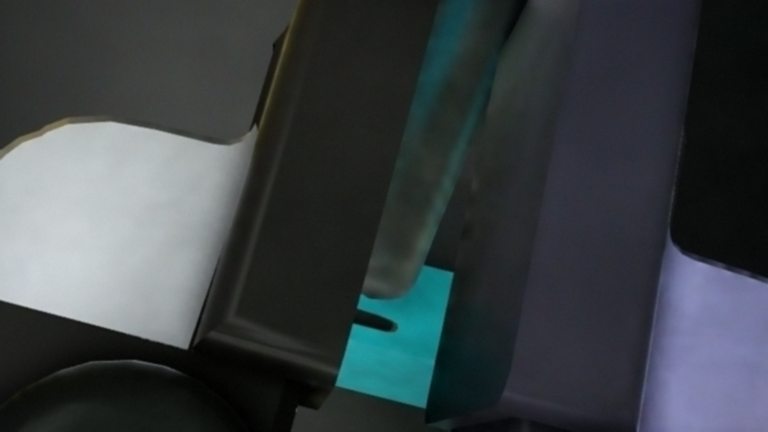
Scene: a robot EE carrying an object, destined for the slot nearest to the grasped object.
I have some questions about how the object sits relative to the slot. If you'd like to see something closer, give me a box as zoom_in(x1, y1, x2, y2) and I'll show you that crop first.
zoom_in(220, 110, 480, 370)
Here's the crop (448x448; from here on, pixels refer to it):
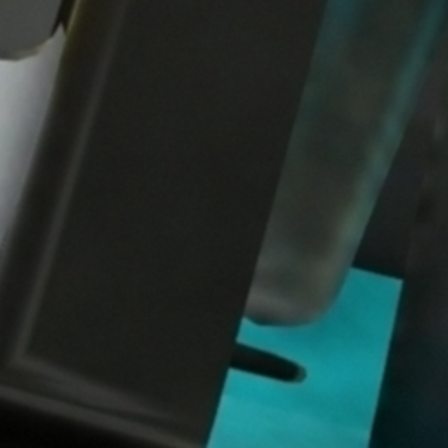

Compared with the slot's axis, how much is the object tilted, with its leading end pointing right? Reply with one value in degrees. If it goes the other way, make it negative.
-1

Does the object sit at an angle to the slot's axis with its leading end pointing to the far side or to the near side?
Far side

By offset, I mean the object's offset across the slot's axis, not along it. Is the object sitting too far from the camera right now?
No

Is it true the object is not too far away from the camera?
Yes
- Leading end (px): [244, 313]
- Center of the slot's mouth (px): [229, 354]
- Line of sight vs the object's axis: 18 degrees
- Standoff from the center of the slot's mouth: 18 mm
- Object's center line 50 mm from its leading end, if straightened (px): [311, 42]
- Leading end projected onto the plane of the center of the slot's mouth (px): [229, 374]
